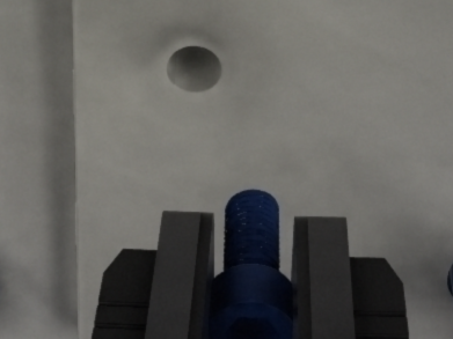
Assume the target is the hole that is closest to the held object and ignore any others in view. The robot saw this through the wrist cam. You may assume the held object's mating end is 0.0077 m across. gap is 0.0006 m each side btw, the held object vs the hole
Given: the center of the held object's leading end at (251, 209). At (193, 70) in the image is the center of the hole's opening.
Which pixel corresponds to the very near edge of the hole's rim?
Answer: (194, 47)
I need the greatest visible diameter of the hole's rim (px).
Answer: 54 px
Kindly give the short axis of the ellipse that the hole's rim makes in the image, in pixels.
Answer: 45 px
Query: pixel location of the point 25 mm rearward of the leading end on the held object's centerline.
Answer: (251, 328)
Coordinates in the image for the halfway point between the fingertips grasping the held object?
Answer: (252, 300)
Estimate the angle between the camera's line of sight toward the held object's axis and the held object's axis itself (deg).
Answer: 39 degrees
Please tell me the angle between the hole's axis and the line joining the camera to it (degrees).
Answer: 33 degrees
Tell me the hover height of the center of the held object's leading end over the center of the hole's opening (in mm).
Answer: 41 mm
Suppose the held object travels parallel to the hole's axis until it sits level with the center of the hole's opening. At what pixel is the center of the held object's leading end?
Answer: (252, 57)
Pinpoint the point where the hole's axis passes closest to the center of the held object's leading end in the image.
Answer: (184, 222)
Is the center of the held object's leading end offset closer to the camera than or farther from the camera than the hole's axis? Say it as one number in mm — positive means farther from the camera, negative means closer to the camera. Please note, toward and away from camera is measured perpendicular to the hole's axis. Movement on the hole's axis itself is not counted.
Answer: -3
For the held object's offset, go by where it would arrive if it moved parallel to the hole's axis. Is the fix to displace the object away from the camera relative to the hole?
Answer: Yes
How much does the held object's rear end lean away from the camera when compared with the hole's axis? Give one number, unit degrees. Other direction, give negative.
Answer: 1
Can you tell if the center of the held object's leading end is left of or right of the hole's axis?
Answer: Right
